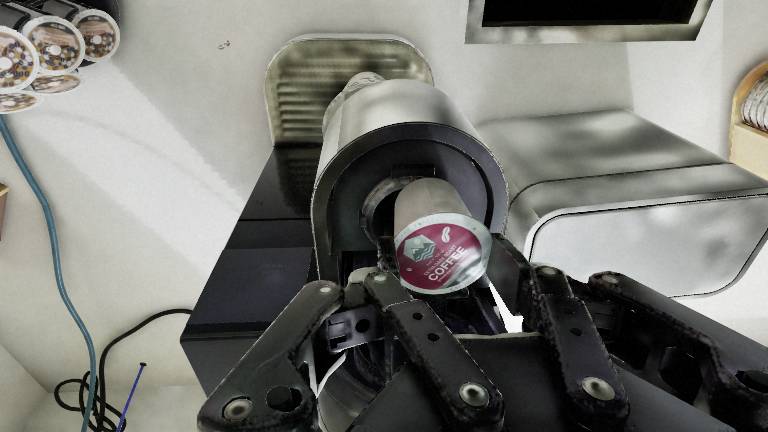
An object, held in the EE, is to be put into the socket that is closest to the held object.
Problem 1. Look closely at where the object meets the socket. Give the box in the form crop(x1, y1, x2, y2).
crop(310, 70, 540, 300)
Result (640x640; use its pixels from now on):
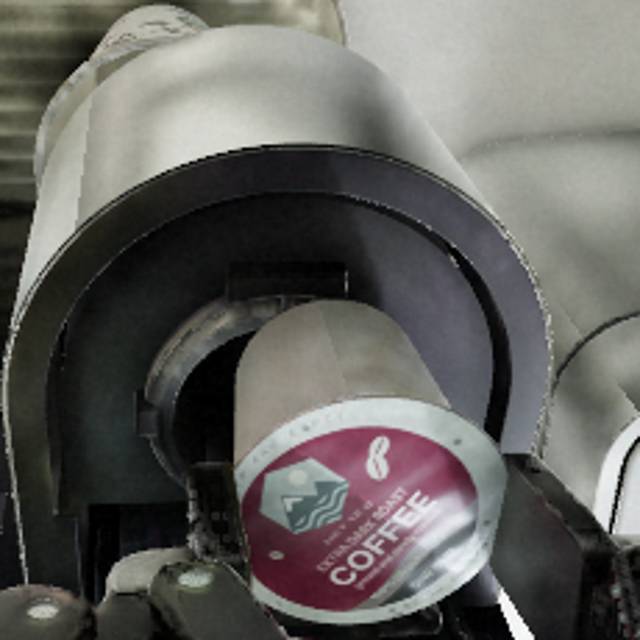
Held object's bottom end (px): [325, 377]
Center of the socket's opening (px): [281, 420]
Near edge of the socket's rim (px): [257, 329]
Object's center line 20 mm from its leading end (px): [340, 434]
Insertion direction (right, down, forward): [-0.06, -0.56, 0.83]
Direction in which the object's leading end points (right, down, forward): [-0.05, -0.56, 0.83]
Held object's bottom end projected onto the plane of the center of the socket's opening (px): [324, 375]
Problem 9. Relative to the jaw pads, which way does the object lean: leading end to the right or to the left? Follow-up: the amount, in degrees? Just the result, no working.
0.0 degrees
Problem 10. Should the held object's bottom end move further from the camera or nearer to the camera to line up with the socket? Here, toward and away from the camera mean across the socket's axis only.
Further
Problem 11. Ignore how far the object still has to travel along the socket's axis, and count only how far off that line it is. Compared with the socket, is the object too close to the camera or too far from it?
Too close
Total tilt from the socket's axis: 0.6 degrees
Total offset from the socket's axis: 0.0140 m
